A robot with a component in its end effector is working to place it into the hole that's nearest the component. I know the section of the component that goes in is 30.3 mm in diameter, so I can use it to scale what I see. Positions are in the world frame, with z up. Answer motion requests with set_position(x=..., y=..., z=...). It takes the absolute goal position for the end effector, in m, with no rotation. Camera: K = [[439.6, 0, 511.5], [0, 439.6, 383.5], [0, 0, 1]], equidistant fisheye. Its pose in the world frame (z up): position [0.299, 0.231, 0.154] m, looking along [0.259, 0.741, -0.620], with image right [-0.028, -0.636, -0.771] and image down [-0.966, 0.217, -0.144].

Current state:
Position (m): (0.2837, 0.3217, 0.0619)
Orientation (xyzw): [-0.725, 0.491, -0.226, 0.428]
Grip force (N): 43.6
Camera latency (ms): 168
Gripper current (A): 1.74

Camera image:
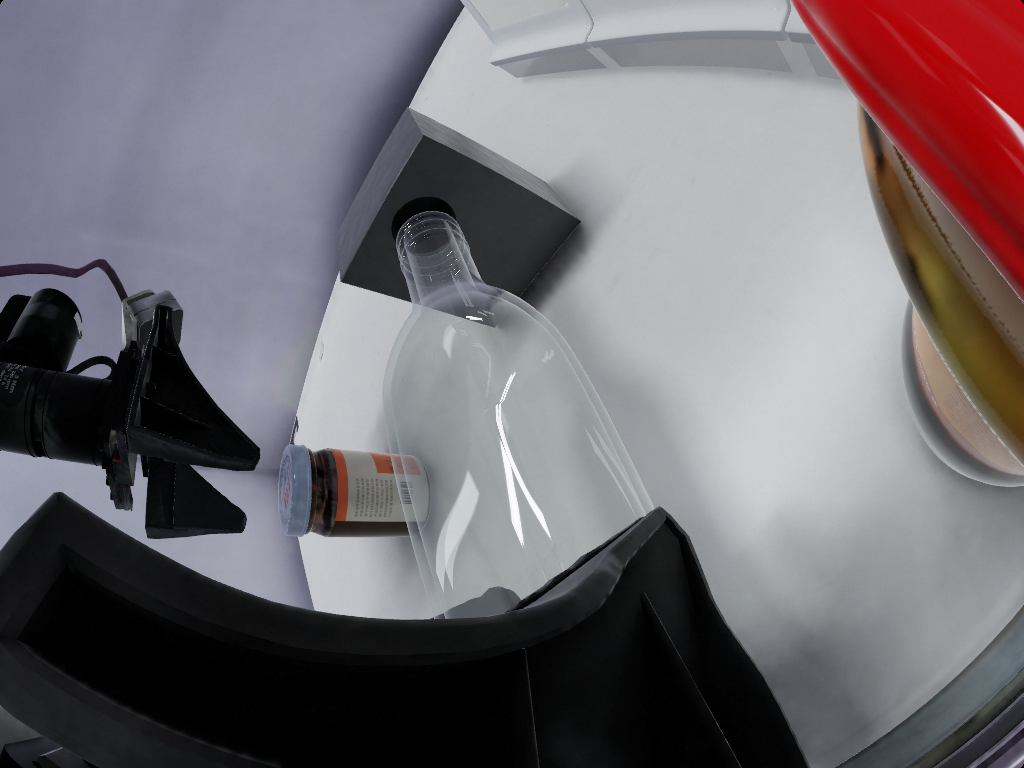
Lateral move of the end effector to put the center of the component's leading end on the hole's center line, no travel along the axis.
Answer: set_position(x=0.2837, y=0.3218, z=0.0617)
